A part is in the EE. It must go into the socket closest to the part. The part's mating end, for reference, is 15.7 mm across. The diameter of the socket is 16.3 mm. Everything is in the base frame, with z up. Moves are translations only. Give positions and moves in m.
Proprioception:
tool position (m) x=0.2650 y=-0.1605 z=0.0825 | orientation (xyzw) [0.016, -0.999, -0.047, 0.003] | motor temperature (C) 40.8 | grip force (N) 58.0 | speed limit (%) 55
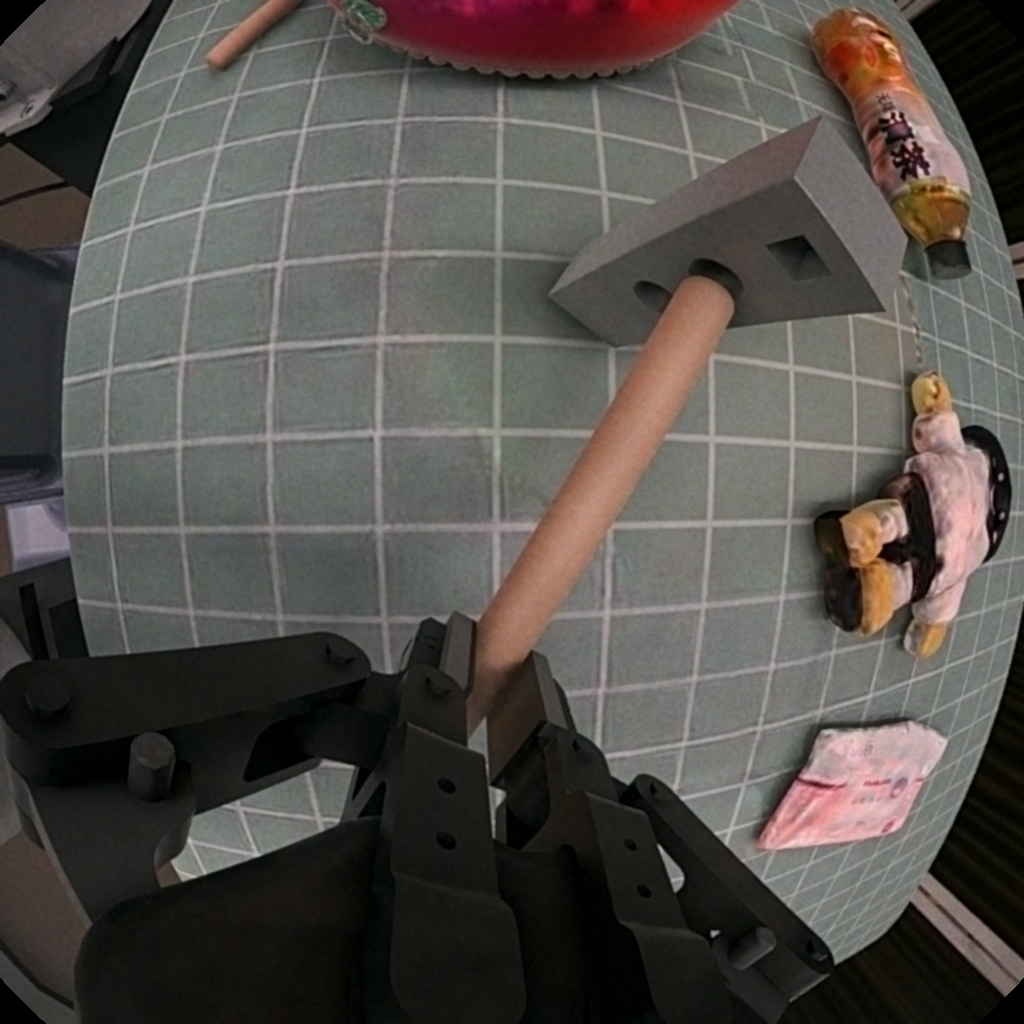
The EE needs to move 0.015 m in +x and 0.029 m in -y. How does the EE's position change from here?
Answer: x=0.0150 y=-0.0290 z=0.0000
